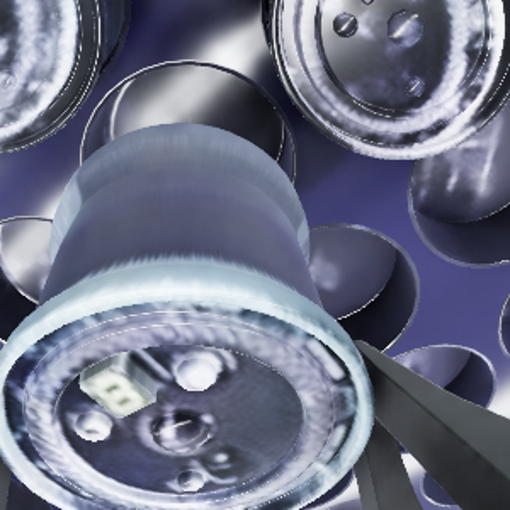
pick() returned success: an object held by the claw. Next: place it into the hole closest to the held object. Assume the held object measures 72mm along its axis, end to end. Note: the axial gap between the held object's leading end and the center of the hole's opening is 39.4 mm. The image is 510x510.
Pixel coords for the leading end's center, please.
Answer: [179, 238]
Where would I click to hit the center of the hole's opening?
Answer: [187, 169]
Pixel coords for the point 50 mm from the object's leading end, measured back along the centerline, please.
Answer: [179, 363]
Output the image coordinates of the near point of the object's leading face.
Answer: [202, 122]
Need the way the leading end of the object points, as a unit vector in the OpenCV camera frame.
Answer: [-0.01, -0.50, 0.86]
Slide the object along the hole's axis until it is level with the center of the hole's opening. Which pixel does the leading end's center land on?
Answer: [190, 180]
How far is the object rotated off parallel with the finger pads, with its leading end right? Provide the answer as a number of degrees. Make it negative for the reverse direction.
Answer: 1
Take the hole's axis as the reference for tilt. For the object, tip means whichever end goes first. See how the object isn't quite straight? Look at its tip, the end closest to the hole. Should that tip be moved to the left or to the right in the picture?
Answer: Right
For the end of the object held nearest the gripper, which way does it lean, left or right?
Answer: right
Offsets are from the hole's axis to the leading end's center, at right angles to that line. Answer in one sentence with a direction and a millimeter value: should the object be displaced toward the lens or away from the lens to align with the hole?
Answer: It should be displaced 4.1 mm toward the lens.
